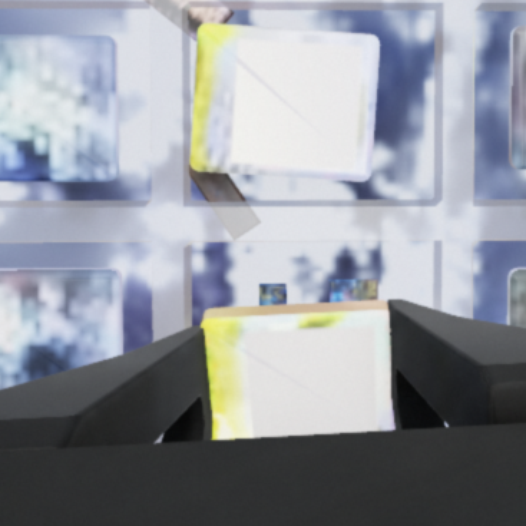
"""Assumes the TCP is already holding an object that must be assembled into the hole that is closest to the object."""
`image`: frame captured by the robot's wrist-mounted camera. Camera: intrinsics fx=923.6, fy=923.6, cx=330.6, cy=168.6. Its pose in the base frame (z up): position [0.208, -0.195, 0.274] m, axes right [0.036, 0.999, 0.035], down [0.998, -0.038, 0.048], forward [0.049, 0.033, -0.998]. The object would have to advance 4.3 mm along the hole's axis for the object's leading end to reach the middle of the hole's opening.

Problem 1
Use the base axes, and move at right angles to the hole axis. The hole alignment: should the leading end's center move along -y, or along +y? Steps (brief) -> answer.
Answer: Move right ≈ 2.4 mm, along [0.04, 1.00, 0.00]
Move toward the bottom of the picture ≈ -4.0 mm, along [1.00, -0.04, 0.00]
y: 2.4 × 1.0 + -4.0 × -0.04 = 2.6 mm
Answer: +y
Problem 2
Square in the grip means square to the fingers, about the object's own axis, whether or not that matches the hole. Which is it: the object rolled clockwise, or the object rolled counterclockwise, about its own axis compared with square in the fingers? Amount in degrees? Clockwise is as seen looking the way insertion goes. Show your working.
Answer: Across its leading end, its midline runs from (208, 373) to (392, 364)
Square in the fingers, that would run from (208, 374) to (392, 364)
So it's rolled about 0°
Answer: 0°
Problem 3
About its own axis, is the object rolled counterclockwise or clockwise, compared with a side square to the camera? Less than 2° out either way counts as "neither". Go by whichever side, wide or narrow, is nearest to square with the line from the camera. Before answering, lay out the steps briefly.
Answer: Across its leading end, its midline runs from (208, 373) to (392, 364)
Square to the camera, that would run from (207, 370) to (392, 368)
So it's rolled about 3° counterclockwise
Answer: counterclockwise
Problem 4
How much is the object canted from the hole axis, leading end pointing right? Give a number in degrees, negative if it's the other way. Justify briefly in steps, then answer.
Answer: Leading end at (300, 369)
10 mm back along its center line: (300, 400)
If it were straight, that would be at (300, 385)
The difference has a component of 0.0 px left
At about 6.06 px/mm, that's 0.0 / 6.06 = 0.0 mm
Its back end leans asin(0.0 / 10) = 0° that way
Answer: 0
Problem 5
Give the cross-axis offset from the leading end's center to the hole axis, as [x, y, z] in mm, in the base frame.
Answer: [-3.9, 2.6, 0.0]
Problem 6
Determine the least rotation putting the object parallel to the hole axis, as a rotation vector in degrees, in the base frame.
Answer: [-1, -16, 0]
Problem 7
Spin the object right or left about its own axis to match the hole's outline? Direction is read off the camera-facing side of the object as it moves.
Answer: right
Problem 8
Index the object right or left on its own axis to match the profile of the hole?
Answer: right
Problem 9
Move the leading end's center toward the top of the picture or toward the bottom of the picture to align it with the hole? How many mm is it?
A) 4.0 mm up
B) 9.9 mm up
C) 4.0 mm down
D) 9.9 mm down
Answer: A
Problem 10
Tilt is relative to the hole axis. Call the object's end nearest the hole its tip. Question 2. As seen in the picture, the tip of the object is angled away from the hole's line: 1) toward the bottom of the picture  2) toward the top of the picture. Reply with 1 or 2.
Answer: 2
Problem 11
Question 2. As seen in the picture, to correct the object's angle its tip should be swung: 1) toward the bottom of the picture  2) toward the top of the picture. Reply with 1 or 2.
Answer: 1
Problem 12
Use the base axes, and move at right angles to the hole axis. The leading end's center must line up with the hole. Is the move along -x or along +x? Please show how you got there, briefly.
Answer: Move right ≈ 2.4 mm, along [0.04, 1.00, 0.00]
Move toward the bottom of the picture ≈ -4.0 mm, along [1.00, -0.04, 0.00]
x: 2.4 × 0.04 + -4.0 × 1.0 = -3.9 mm
Answer: -x
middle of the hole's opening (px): (313, 341)
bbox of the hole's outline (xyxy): [183, 239, 442, 442]
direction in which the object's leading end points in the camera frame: [-0.03, -0.32, 0.95]
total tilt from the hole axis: 16°
